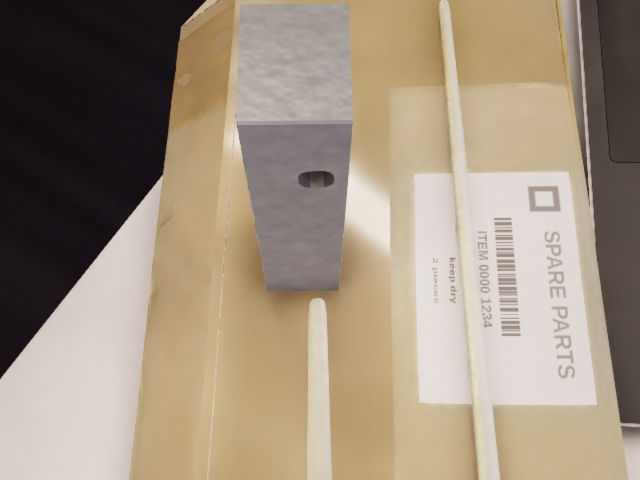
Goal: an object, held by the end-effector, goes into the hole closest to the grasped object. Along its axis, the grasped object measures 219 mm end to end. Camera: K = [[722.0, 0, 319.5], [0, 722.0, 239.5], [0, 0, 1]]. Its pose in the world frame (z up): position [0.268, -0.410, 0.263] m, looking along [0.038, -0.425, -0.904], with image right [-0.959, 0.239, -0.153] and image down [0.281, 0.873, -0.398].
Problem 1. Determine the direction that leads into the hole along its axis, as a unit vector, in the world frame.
[-0.23, -0.97, 0.00]
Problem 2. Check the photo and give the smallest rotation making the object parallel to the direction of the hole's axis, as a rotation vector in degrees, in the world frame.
[-15, 3, -2]
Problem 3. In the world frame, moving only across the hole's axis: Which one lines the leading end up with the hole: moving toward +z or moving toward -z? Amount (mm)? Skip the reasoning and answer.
-z, 2 mm
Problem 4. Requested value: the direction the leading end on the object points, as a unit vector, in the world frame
[-0.18, -0.95, -0.26]
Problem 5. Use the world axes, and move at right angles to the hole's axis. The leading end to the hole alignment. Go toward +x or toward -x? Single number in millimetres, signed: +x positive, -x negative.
0
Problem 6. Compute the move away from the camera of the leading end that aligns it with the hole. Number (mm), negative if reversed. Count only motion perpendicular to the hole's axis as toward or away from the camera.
2
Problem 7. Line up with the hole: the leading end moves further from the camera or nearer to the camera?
further
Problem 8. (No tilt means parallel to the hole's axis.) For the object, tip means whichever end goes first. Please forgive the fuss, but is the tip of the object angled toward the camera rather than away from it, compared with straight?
No
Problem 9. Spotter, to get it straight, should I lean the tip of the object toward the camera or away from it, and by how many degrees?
Toward the camera, 15°
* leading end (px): (317, 300)
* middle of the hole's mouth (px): (316, 179)
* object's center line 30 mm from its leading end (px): (319, 439)
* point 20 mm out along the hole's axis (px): (317, 262)
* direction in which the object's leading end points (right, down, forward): [-0.01, -0.78, 0.63]
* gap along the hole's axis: 29 mm
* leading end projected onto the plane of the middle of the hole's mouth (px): (315, 175)
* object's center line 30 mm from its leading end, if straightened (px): (319, 451)
